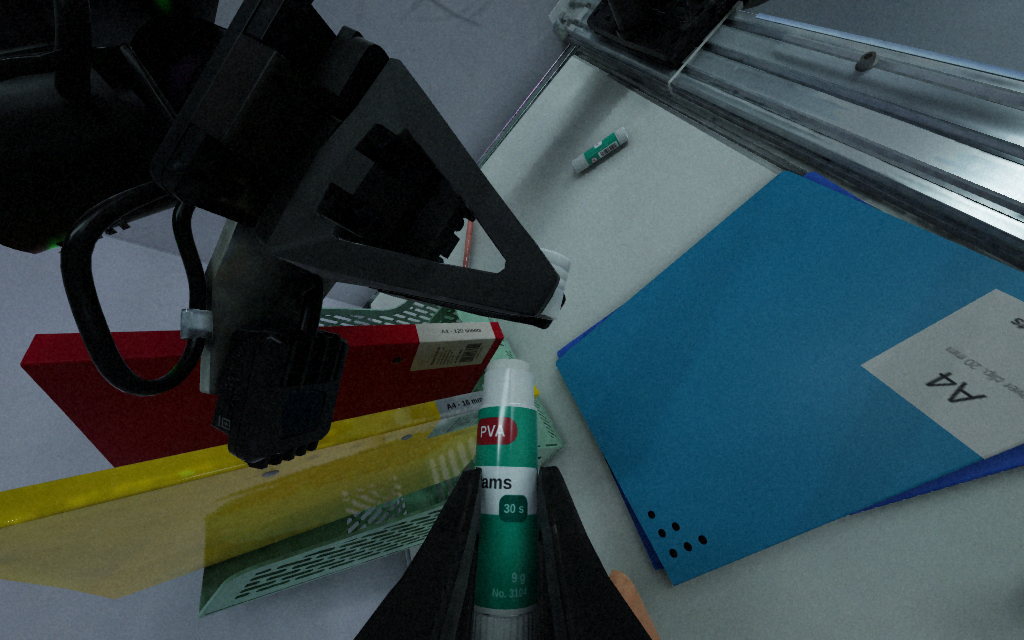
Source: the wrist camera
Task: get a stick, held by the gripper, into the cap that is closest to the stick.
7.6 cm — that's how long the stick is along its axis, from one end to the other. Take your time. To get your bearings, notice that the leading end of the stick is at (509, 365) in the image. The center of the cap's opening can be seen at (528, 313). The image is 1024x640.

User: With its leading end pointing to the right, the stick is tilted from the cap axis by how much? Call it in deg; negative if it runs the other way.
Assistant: -11.9
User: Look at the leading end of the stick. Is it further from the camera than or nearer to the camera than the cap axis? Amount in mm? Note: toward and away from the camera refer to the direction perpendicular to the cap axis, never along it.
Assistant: Hard to tell from this view: somewhere between 7.0 mm nearer and 10.0 mm further. A closer look or another angle would help.
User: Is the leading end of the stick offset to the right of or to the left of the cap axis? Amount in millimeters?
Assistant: 2.1 mm left
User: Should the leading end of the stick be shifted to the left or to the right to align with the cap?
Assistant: Right
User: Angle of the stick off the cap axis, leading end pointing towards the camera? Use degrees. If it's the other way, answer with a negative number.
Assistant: -23.9
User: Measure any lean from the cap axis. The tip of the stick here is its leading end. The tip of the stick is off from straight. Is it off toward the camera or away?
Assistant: away
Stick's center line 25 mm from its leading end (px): (507, 440)
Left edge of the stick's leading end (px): (487, 364)
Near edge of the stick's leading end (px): (508, 357)
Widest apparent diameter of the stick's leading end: 44 px
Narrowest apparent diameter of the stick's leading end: 14 px
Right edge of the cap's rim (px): (554, 319)
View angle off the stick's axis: 71.6 degrees
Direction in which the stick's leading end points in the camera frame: [0.02, -0.89, 0.45]
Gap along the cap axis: 19.0 mm
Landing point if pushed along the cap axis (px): (522, 313)
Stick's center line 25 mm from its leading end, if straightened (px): (492, 434)
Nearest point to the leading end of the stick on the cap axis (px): (514, 368)
